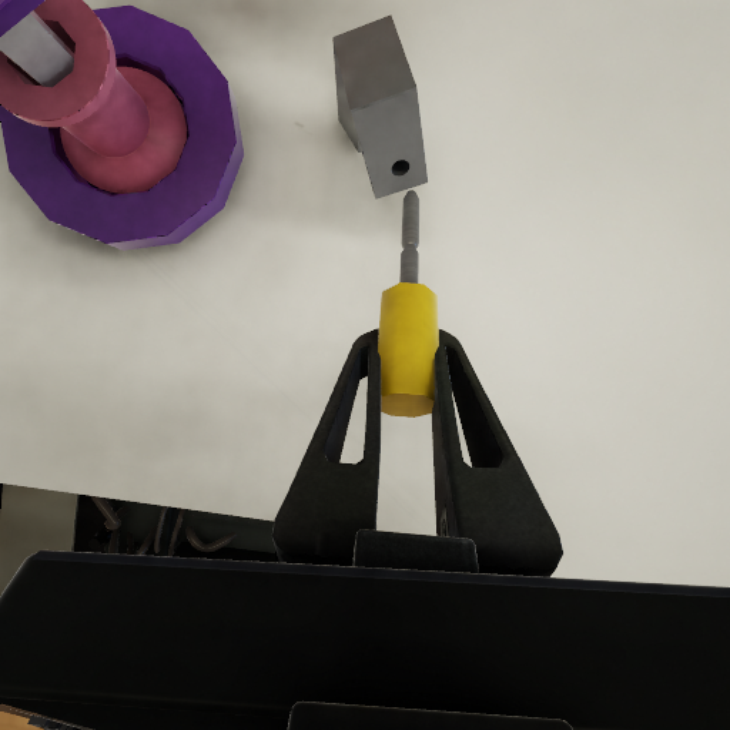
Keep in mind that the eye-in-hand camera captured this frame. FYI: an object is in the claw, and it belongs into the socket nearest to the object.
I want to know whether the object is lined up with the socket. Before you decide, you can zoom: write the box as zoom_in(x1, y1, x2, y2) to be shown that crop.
zoom_in(330, 140, 480, 290)
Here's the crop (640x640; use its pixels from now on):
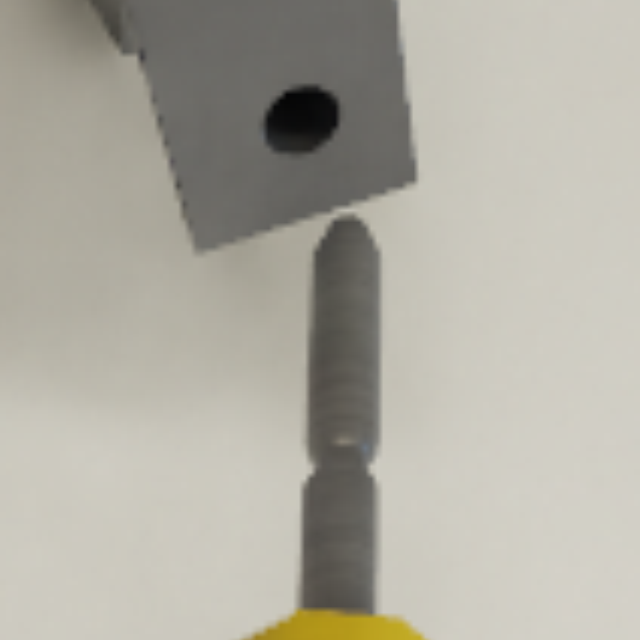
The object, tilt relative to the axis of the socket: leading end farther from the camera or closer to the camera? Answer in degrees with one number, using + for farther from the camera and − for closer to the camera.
+7
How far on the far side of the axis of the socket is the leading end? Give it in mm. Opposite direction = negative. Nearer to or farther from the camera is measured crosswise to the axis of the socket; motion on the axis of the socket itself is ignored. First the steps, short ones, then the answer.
Leading end at [347, 229], socket at [301, 121]
Gap along the axis ≈ 11.5 mm
Pushed straight in, it lands at [319, 134]
Its miss has a component of 18.8 px farther from the camera
Scale that way ≈ 9.22 px/mm
Offset = 18.8 / 9.22 = 2.0 mm
=> +2.0
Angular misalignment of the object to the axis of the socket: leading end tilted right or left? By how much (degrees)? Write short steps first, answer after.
Leading end at [347, 229]
30 mm back along its center line: [340, 499]
If it were straight, that would be at [429, 507]
The difference has a component of 82.6 px left
At about 13.05 px/mm, that's 82.6 / 13.05 = 6.3 mm
Its back end leans asin(6.3 / 30) = 12° that way, so its leading end points right
=> right, 12°
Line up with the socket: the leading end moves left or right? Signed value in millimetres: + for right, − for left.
-1.2
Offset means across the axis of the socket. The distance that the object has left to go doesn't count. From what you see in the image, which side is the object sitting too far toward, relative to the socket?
The right
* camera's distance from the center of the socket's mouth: 16.9 cm
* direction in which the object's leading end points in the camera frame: [0.07, -0.89, 0.46]
